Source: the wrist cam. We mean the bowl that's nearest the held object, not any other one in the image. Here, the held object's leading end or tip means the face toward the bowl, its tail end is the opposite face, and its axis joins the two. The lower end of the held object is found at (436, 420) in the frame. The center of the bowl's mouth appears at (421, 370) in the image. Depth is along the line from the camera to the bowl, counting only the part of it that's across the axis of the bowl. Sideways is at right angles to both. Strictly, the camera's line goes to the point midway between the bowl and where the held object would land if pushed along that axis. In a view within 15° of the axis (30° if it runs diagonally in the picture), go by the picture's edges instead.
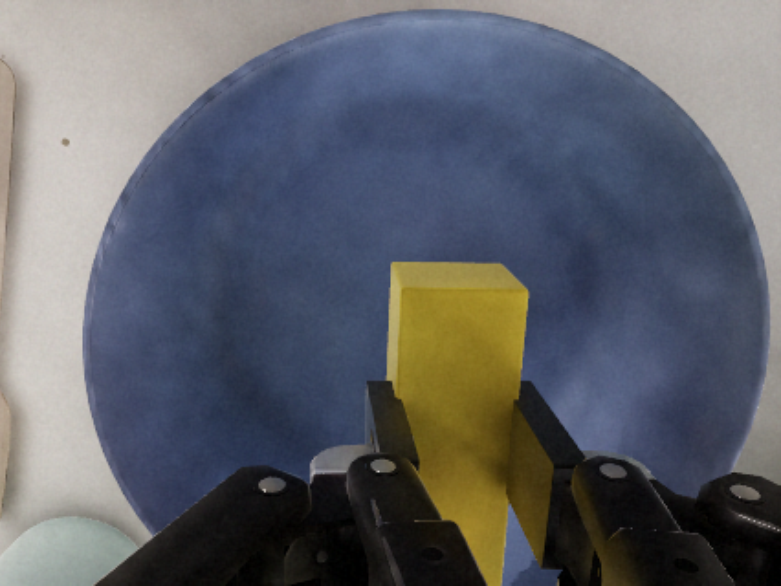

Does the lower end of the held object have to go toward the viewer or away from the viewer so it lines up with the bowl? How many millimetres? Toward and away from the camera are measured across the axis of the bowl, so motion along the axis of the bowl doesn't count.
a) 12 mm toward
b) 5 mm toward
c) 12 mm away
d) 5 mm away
a
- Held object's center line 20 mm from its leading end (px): (449, 459)
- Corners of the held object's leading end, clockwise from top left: (391, 260), (502, 262), (477, 562), (378, 560)
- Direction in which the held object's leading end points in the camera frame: [0.02, -0.27, 0.96]
